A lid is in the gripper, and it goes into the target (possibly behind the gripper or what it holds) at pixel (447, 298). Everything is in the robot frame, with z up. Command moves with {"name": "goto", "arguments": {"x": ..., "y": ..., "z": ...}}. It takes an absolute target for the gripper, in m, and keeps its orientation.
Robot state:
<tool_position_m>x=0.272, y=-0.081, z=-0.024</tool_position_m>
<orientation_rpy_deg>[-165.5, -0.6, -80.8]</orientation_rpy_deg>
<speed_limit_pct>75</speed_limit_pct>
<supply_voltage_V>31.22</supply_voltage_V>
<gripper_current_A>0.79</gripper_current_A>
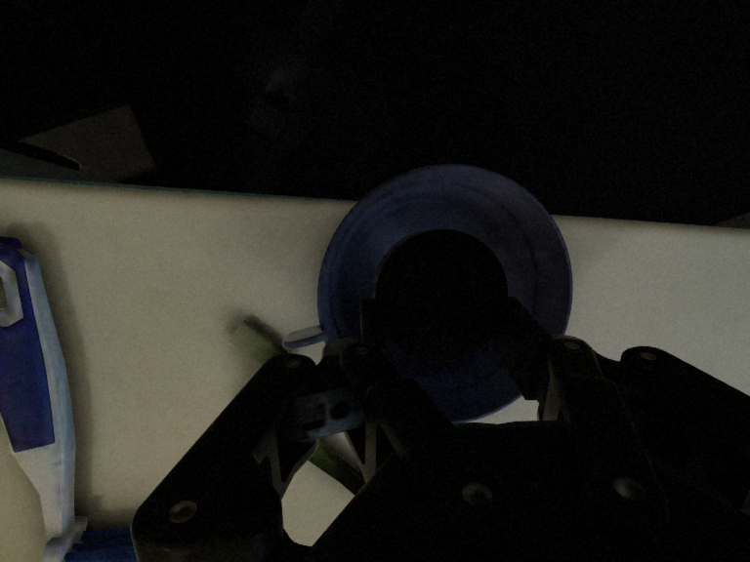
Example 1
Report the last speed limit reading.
75%
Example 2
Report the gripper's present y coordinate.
-0.081 m
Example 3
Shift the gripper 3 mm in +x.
{"name": "goto", "arguments": {"x": 0.275, "y": -0.081, "z": -0.024}}
